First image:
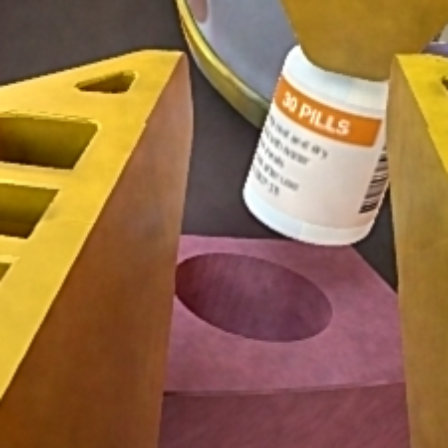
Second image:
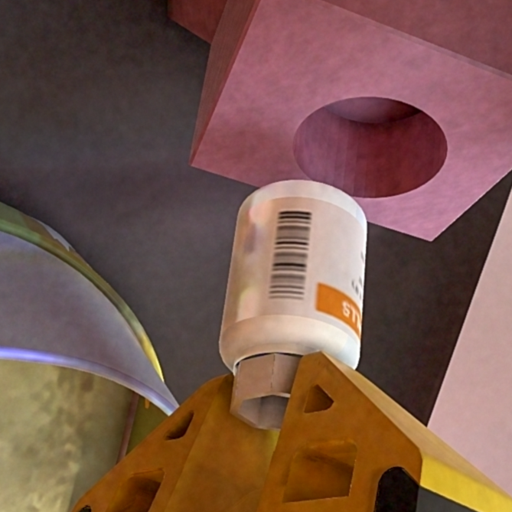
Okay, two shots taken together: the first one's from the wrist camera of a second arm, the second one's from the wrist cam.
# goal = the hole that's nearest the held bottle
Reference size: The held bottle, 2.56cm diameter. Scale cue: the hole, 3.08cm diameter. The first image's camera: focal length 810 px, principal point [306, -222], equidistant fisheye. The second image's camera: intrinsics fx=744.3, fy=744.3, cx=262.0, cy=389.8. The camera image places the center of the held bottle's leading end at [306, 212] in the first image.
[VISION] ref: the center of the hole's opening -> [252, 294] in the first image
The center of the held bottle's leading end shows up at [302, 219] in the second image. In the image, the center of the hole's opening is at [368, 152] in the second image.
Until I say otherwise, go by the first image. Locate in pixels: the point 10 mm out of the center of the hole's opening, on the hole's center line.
[265, 251]
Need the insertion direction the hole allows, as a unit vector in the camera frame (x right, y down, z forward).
[-0.26, 0.96, -0.09]
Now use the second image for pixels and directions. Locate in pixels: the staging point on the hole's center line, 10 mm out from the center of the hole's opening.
[364, 193]
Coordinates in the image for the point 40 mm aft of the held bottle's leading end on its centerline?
[283, 403]
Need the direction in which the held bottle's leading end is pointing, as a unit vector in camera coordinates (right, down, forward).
[0.11, -0.91, 0.41]
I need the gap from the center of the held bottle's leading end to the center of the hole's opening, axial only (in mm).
15.4 mm
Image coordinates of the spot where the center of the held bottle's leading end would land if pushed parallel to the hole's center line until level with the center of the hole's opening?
[310, 156]
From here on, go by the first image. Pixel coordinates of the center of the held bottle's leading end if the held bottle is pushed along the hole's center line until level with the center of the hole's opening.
[286, 276]
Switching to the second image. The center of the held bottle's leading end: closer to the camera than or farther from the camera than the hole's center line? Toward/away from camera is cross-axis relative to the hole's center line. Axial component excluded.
farther
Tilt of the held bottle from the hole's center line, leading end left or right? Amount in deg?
left, 1 degree
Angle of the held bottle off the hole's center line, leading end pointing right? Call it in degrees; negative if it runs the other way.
-1
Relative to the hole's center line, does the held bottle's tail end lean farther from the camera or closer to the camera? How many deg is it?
closer, 4 degrees
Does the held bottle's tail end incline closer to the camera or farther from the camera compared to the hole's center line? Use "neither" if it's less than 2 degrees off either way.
closer
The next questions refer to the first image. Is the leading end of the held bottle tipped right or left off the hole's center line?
left
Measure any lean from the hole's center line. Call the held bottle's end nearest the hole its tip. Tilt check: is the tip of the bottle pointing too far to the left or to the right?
left
